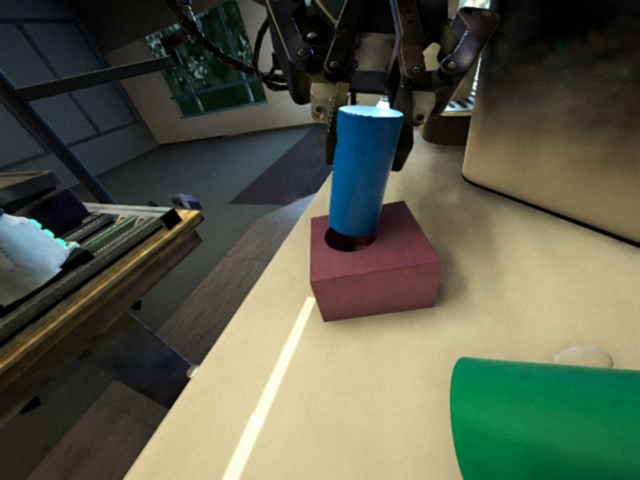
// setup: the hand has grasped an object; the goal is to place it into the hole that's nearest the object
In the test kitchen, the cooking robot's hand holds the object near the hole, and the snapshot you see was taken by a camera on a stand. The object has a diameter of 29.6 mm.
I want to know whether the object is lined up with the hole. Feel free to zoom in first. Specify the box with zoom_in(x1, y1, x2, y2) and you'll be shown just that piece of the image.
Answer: zoom_in(190, 50, 430, 290)
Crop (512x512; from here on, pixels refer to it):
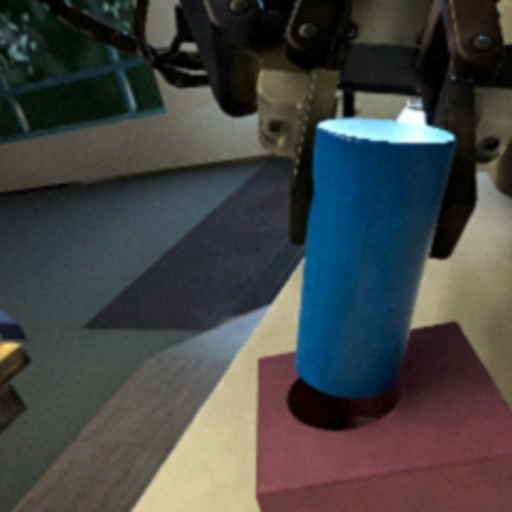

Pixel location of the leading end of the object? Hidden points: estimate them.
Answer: (346, 368)

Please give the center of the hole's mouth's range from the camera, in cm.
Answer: 14.7 cm

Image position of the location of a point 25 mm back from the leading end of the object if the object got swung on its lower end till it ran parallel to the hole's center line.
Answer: (334, 289)

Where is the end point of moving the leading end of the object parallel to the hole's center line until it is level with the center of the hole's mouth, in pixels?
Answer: (348, 385)

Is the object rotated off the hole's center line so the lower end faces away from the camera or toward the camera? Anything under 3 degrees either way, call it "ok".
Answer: ok

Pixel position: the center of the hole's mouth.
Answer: (343, 391)

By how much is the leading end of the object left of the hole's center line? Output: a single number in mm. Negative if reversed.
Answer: -2

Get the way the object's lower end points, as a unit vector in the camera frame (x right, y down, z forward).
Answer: [-0.06, 0.79, 0.61]

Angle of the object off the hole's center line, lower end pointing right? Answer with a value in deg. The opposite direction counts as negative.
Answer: -15

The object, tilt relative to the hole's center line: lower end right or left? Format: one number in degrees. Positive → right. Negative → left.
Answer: -15

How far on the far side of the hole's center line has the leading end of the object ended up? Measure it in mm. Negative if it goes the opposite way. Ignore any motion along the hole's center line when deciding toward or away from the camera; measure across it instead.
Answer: +2

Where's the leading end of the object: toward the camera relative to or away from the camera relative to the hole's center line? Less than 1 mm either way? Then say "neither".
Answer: away

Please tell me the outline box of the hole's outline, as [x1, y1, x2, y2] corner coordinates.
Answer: [286, 358, 402, 430]

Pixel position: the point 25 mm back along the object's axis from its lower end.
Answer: (360, 286)

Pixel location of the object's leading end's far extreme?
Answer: (341, 342)
